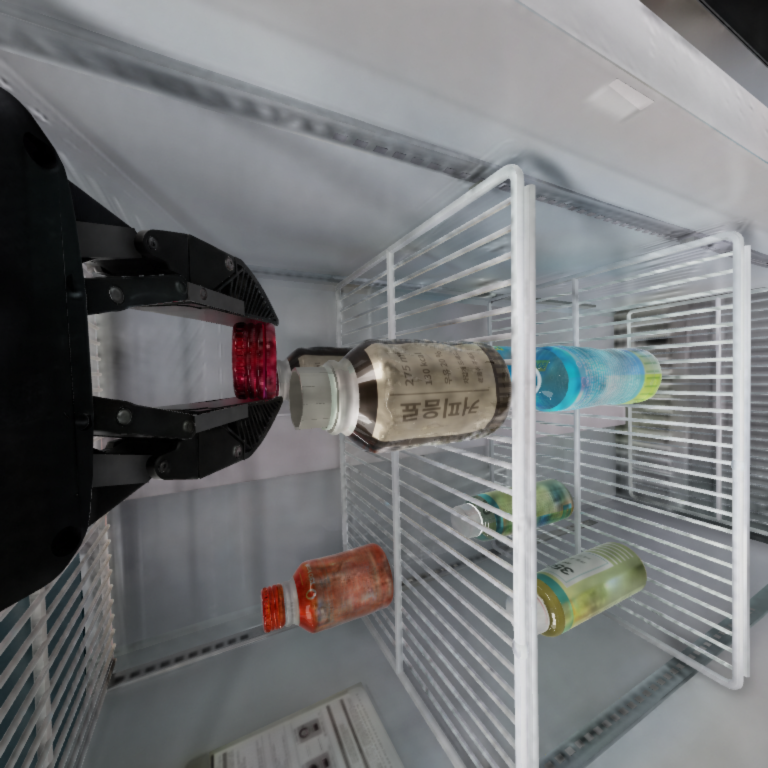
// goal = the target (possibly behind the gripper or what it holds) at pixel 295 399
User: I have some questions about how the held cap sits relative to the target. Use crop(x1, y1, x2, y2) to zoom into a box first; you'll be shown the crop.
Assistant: crop(150, 210, 420, 480)
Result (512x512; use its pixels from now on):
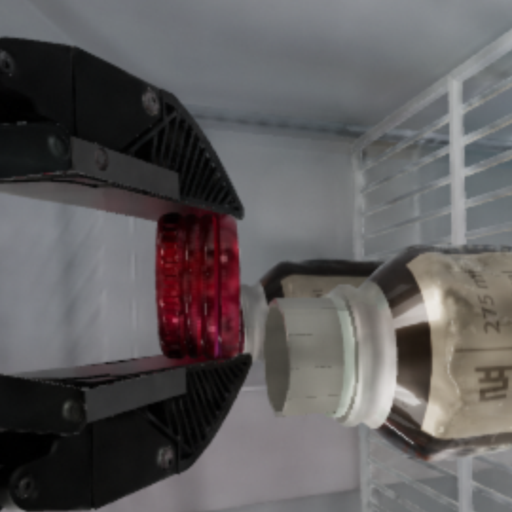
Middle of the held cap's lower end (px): (237, 286)
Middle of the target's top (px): (275, 358)
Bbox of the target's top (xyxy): [262, 298, 290, 417]
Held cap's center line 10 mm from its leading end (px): (197, 286)
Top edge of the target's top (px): (273, 298)
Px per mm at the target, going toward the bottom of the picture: 3.6
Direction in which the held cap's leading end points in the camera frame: [0.94, -0.02, 0.35]
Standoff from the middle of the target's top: 9 mm
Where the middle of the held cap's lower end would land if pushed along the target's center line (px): (273, 286)
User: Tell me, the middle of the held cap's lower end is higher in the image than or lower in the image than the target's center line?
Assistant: Higher
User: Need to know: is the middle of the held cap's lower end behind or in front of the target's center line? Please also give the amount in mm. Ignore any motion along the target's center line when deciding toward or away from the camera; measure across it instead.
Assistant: Unclear from this view: probably between 9 mm in front and 1 mm behind. A closer look or another angle would help.
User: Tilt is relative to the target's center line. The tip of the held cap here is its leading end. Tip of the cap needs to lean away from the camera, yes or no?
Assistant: Yes
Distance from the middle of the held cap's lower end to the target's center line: 20 mm
